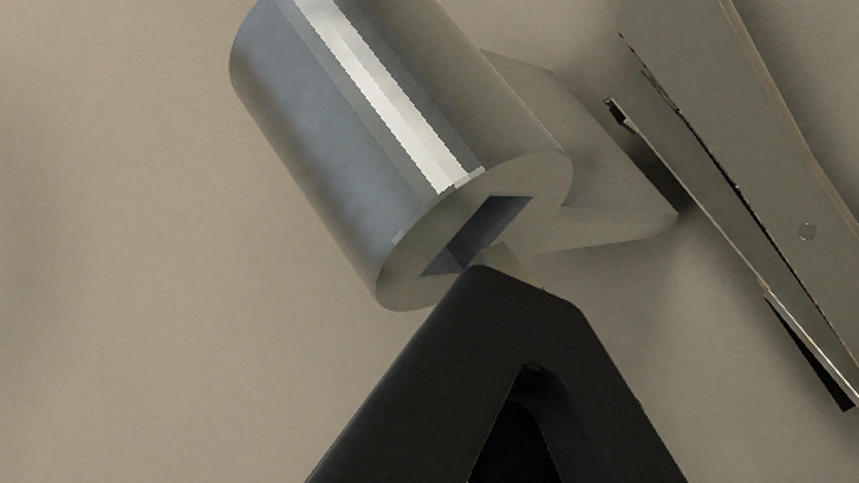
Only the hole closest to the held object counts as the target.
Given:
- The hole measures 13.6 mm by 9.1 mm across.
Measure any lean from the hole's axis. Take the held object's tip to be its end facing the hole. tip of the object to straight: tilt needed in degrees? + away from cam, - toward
+4°

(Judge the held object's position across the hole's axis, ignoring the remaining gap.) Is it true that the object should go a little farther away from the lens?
No

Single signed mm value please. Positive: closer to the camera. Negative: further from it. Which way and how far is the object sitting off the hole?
-3.5

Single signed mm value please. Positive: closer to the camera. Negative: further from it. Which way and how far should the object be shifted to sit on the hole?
3.5

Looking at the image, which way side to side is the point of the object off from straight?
Left

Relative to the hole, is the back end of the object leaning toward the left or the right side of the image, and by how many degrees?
Toward the right side, 3 degrees

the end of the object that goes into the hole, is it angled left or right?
left

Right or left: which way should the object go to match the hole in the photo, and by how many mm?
Right, 2.7 mm

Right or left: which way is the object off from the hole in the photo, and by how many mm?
Left, 2.7 mm
